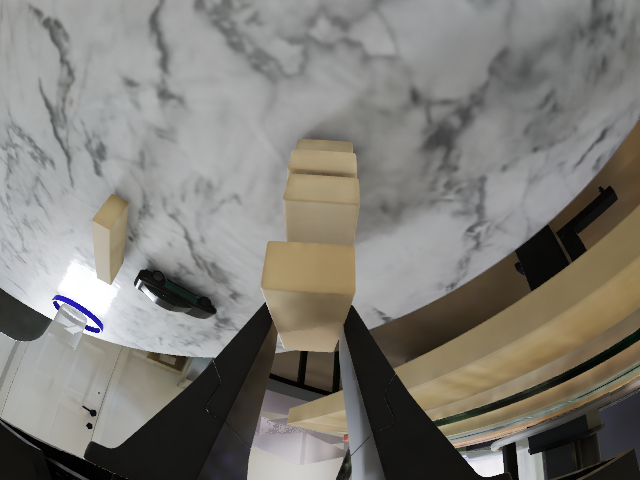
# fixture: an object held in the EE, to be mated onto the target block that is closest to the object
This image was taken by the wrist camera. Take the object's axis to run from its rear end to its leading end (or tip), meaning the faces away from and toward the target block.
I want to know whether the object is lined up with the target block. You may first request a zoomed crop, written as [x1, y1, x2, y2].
[150, 80, 460, 390]
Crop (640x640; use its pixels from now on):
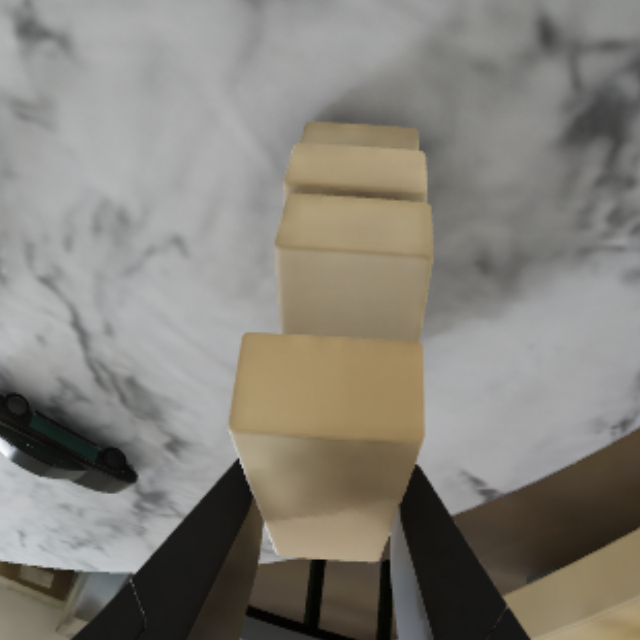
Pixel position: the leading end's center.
(331, 442)
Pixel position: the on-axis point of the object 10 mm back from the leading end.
(328, 495)
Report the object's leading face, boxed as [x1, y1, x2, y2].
[241, 328, 424, 504]
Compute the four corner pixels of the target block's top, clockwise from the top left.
(270, 244), (436, 255), (394, 491), (289, 483)
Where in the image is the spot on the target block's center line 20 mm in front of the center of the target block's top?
(338, 485)
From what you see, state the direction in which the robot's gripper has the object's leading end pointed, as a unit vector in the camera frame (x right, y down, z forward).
[0.05, -0.84, 0.54]
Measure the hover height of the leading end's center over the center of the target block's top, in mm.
13
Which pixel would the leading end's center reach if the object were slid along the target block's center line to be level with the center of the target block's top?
(337, 386)
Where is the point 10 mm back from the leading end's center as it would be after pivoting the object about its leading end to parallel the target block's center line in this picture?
(326, 491)
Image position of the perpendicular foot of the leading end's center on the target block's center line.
(341, 452)
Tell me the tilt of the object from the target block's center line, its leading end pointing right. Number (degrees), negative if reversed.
-2
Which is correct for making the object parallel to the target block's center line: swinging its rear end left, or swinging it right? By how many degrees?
2° left
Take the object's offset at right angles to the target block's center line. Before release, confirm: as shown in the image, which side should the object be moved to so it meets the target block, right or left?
Right
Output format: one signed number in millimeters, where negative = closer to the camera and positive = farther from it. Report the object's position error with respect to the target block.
-3
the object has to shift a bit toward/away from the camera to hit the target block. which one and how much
away, 3 mm
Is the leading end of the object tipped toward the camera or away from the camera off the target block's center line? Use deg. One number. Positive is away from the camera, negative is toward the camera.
-11
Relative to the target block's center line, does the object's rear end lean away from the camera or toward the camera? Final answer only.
away
